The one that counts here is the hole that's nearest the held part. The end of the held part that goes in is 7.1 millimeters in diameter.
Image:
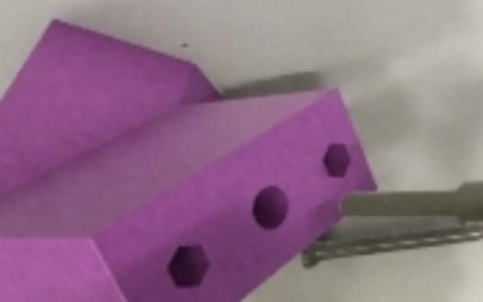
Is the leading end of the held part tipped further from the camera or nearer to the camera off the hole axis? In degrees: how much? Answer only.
further, 0.6°
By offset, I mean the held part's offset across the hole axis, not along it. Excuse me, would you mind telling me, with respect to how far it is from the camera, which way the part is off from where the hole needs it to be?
Too near the camera
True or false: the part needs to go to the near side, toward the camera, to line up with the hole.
False
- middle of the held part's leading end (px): (337,205)
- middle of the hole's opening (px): (270,207)
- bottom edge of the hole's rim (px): (270,229)
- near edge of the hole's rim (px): (252,208)
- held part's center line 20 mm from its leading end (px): (424,203)
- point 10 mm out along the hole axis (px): (307,206)
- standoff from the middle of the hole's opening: 22.7 mm
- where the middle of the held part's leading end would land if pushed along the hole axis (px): (250,208)
